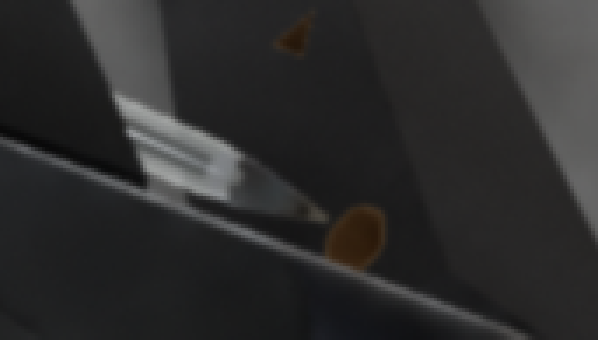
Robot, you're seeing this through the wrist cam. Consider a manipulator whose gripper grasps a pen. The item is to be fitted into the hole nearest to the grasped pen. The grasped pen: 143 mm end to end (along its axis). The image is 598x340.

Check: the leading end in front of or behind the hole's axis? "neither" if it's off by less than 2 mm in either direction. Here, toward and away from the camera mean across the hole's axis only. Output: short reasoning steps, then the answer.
Leading end at [325, 219], hole at [354, 240]
Gap along the axis ≈ 2.2 mm
Pushed straight in, it lands at [338, 227]
Its miss has a component of 21.4 px away from the viewer
Scale that way ≈ 5.09 px/mm
Offset = 21.4 / 5.09 = 4.2 mm
Answer: Behind
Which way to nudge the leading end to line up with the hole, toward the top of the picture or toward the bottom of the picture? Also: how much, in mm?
0.2 mm down
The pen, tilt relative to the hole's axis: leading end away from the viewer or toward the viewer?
Toward
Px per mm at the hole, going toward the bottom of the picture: 7.8
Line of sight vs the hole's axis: 54°
